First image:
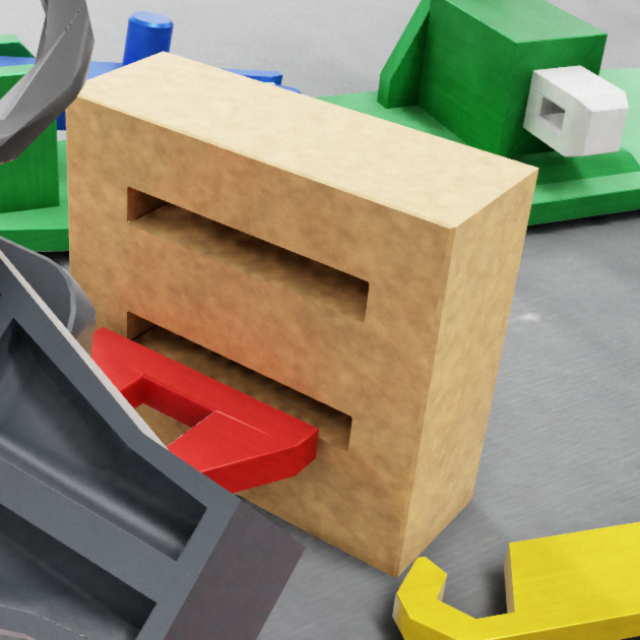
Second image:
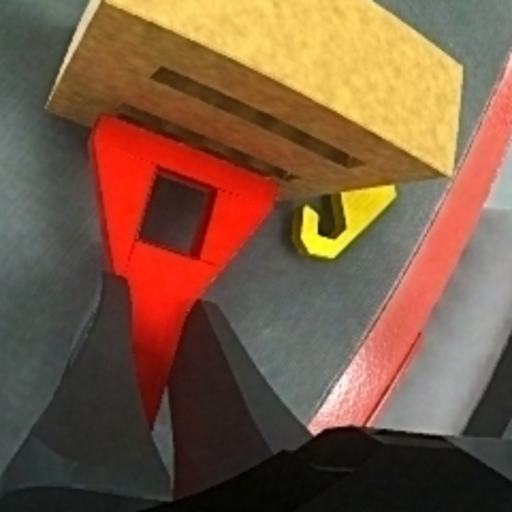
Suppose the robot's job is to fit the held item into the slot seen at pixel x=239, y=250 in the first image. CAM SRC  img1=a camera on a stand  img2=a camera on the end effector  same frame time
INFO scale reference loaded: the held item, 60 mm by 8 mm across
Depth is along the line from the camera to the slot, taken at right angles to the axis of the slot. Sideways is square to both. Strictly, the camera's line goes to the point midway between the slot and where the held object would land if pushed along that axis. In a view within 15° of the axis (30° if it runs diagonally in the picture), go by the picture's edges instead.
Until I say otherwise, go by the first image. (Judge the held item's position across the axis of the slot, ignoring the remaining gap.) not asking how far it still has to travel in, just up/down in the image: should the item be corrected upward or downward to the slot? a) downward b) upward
b
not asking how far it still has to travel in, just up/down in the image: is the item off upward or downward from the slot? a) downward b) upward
a
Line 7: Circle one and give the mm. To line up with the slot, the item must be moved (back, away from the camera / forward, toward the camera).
Forward, toward the camera, 28.8 mm
